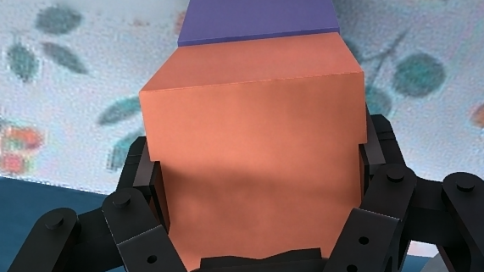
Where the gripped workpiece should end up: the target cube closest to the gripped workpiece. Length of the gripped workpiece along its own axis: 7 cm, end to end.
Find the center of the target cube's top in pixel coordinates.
x=265, y=102
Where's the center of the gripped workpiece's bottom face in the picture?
x=265, y=115
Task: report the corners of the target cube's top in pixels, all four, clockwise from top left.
x=176, y=40, x=340, y=26, x=342, y=156, x=202, y=167
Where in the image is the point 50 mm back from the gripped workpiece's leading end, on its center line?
x=263, y=159
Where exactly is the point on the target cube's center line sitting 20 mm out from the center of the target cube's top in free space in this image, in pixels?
x=266, y=127
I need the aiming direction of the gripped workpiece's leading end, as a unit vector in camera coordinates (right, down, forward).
[0.00, -0.30, 0.95]
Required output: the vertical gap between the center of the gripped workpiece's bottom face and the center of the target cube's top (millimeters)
10.1 mm
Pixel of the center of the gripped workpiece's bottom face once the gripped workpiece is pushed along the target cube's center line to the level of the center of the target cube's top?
x=265, y=103
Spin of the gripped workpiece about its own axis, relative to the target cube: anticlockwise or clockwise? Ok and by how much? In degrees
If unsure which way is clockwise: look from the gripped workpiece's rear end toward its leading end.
0°
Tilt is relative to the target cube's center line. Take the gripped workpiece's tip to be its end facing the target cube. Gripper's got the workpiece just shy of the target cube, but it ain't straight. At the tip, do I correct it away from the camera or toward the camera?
Toward
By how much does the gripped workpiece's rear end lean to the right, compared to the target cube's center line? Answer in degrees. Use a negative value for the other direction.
-1
